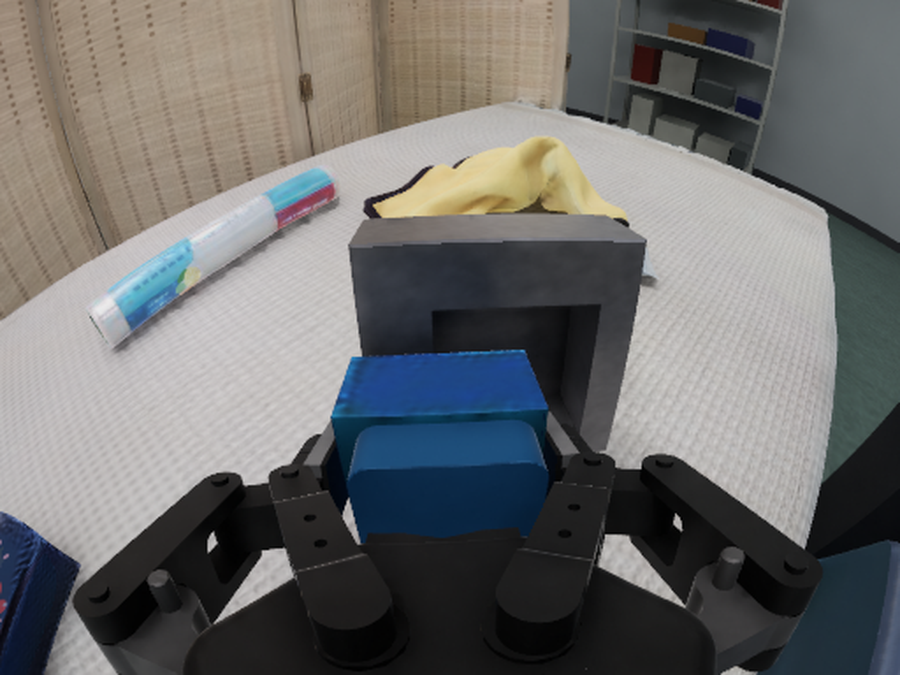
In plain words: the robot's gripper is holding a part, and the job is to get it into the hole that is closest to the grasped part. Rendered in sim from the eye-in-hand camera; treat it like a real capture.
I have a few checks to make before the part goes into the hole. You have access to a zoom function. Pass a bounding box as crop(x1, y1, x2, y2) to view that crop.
crop(180, 160, 690, 670)
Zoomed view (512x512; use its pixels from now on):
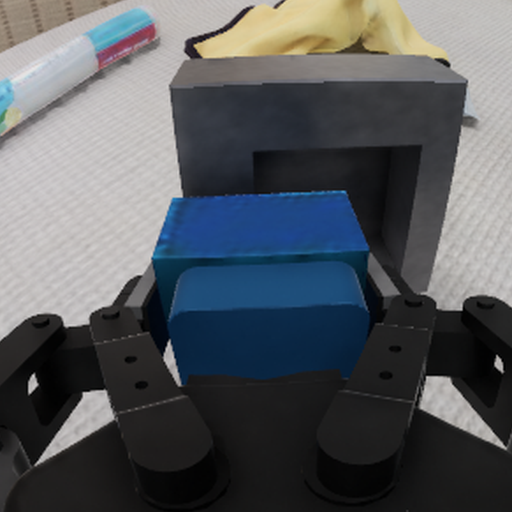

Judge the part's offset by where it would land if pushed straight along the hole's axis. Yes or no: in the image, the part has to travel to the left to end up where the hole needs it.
No

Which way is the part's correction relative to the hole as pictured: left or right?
Right

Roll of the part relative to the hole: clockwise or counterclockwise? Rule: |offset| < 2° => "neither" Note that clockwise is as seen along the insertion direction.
neither

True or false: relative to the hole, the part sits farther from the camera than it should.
True

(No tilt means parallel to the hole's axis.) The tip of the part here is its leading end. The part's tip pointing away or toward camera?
away

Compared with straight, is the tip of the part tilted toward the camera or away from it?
The tip is tilted 3° away from the camera.

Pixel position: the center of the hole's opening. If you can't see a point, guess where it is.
(336, 222)

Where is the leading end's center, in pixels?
(261, 266)

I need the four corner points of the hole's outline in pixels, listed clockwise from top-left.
(252, 151), (422, 144), (400, 277), (259, 288)

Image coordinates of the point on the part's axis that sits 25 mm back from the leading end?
(263, 309)

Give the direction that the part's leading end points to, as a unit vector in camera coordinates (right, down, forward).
[-0.04, -0.42, 0.91]

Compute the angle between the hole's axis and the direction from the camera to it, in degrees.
36

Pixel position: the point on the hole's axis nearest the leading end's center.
(341, 239)

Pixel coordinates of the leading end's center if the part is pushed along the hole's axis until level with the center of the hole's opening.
(260, 249)
